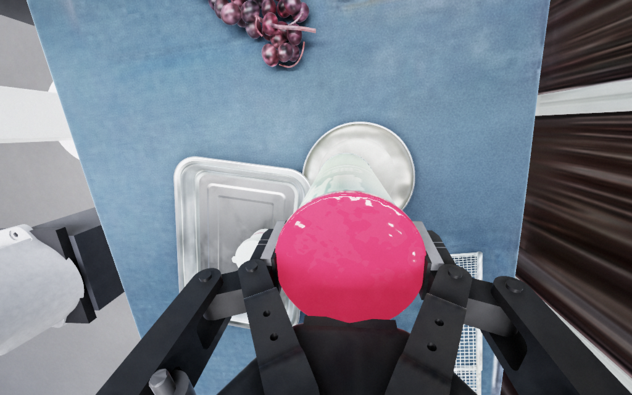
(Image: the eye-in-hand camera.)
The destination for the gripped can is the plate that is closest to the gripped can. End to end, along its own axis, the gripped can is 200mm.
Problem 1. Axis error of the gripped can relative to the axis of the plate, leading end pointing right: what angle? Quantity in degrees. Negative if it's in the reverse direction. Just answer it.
0
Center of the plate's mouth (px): (357, 180)
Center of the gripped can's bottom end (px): (345, 180)
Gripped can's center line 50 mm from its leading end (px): (345, 190)
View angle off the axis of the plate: 12°
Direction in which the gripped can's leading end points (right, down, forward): [0.11, -0.26, 0.96]
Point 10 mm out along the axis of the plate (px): (357, 181)
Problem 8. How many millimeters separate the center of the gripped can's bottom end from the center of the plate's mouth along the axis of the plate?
Unclear when looking along the axis: probably 0 to 9 mm. A side view would settle it.
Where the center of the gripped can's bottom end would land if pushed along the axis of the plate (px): (345, 180)
